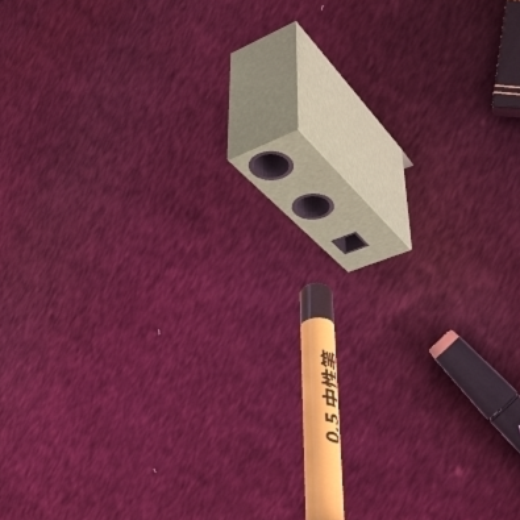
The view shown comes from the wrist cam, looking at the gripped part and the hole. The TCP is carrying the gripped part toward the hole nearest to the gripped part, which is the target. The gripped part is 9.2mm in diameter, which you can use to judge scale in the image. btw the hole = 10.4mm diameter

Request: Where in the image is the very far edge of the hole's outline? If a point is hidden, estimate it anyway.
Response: (313, 217)
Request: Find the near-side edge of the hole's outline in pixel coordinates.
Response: (312, 196)
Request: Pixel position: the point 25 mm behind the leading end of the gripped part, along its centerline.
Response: (319, 368)
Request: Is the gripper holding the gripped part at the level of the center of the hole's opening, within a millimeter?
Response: No
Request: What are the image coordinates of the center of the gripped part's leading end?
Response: (316, 290)
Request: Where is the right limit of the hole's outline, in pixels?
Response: (330, 206)
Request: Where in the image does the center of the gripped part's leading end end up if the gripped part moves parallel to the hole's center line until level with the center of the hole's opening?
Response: (313, 198)
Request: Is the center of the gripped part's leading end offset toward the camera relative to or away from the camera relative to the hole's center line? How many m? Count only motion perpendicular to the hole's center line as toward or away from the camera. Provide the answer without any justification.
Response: 0.0041 m toward
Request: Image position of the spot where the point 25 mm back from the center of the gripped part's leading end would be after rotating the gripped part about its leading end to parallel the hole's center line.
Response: (318, 369)
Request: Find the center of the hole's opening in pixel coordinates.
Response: (312, 206)
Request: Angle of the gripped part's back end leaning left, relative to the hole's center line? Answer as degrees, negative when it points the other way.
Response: -0.3
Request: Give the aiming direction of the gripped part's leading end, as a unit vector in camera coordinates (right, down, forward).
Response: [-0.02, -0.81, 0.58]
